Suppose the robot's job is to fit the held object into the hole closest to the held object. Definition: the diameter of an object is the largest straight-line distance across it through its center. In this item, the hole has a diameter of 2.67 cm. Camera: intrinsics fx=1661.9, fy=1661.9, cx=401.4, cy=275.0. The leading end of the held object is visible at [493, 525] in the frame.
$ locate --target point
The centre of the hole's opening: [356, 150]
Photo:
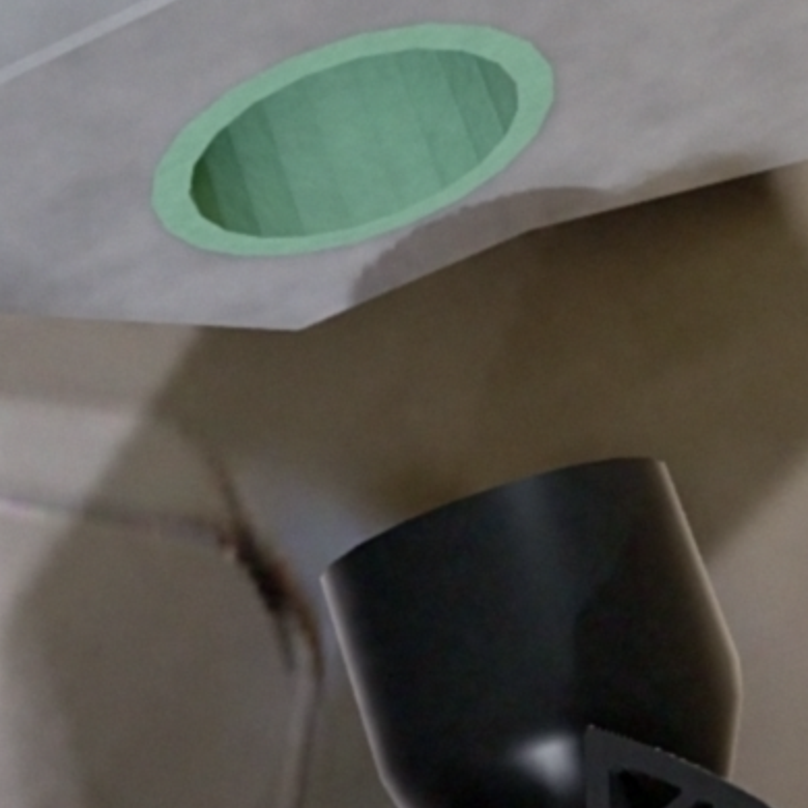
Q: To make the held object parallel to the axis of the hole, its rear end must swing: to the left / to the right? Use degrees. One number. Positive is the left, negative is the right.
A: -1
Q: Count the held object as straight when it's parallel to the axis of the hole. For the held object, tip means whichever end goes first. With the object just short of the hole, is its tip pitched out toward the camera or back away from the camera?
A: Out toward the camera
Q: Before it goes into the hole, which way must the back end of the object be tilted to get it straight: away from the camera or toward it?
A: The back end must be tilted 3° toward the camera.
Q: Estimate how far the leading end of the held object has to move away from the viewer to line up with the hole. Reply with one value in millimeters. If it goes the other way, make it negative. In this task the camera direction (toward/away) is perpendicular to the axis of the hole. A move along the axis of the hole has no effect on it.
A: -3.4
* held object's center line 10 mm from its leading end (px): [538, 658]
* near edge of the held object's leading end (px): [481, 491]
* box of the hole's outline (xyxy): [188, 49, 518, 237]
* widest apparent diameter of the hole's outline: 345 px
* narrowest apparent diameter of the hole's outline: 160 px
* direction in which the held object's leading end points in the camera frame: [-0.30, -0.89, 0.33]
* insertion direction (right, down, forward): [-0.31, -0.87, 0.39]
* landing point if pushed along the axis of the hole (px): [367, 167]
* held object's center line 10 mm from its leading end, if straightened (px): [540, 657]
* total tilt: 3 degrees
